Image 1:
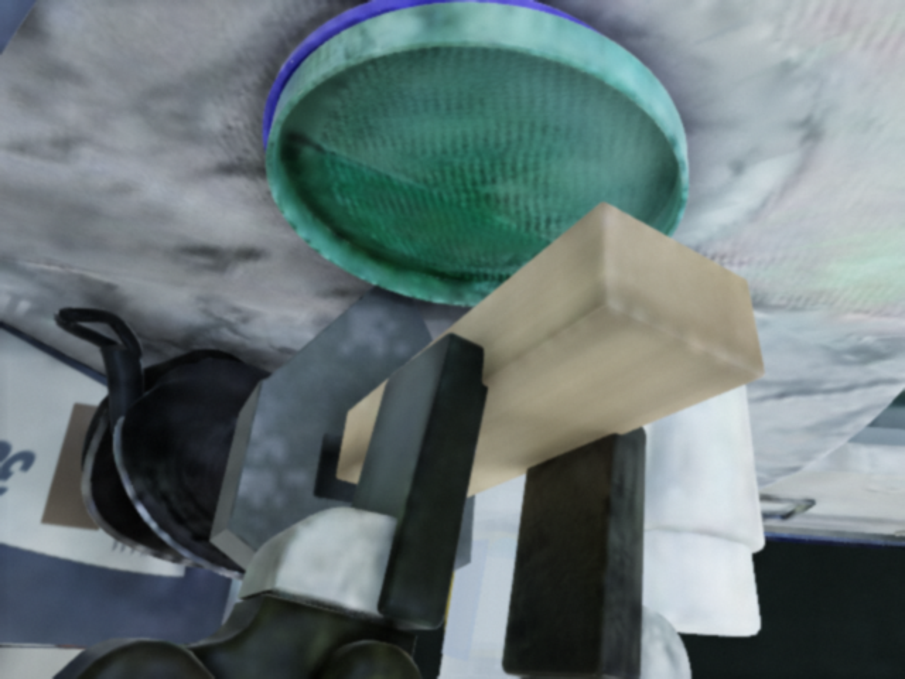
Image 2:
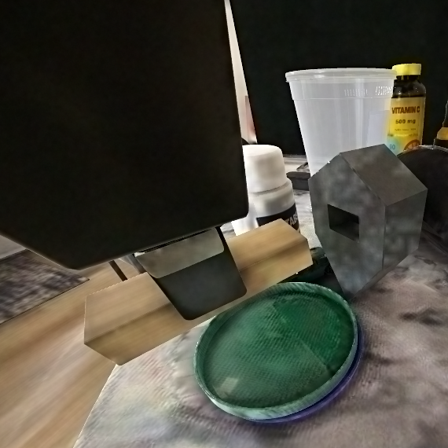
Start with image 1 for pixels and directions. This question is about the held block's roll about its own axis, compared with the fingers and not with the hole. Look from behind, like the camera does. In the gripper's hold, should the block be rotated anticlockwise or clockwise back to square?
It should be rotated clockwise by 5 degrees.

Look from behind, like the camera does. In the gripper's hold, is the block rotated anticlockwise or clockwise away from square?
It's rotated anticlockwise by 5 degrees.

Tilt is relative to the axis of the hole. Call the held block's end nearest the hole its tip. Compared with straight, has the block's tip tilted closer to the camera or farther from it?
Closer to the camera.

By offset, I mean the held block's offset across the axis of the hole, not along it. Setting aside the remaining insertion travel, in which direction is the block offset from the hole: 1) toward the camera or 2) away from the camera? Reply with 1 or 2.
1

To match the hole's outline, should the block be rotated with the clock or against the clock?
against

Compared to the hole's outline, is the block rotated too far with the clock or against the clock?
with

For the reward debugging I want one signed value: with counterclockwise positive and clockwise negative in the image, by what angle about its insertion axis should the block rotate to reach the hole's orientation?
3°

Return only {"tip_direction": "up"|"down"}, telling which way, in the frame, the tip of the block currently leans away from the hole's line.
{"tip_direction": "down"}
